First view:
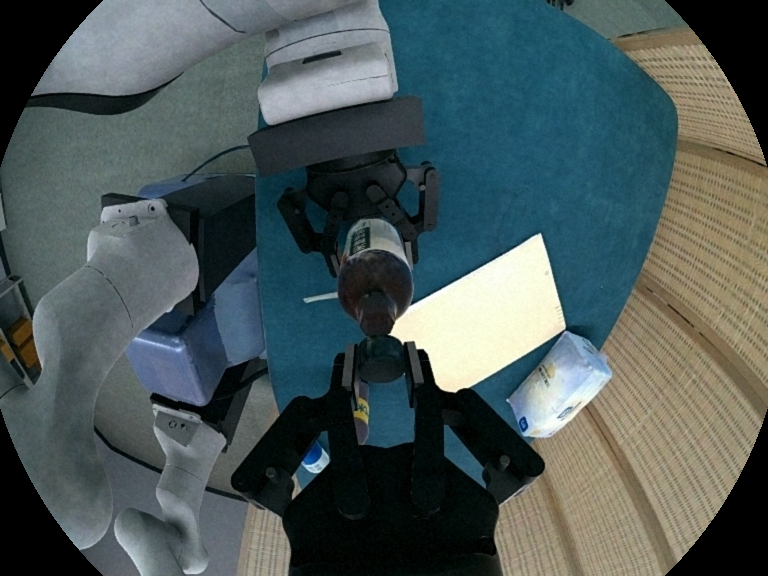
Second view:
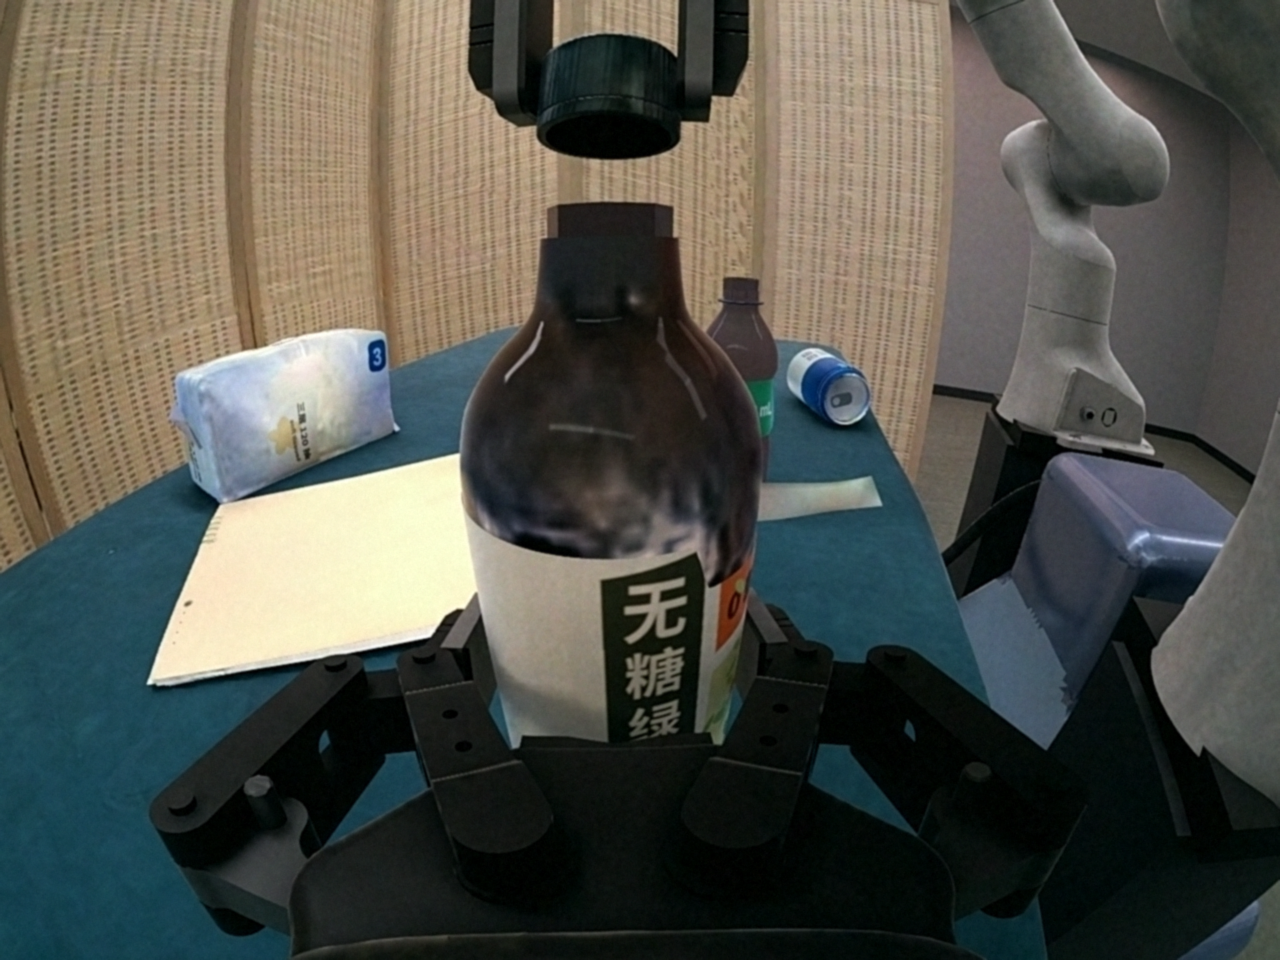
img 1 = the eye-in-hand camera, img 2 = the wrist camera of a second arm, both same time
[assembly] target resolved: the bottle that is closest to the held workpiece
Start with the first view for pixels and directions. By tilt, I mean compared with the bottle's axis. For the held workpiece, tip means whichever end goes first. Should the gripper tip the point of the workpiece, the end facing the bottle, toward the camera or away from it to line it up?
Away from it

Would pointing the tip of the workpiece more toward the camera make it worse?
Yes

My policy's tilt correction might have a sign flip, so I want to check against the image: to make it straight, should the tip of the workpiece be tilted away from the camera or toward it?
The tip should be tilted away from the camera.

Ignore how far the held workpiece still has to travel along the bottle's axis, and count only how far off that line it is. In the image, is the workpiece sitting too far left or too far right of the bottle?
Right

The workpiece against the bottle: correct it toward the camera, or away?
toward the camera

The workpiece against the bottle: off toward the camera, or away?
away
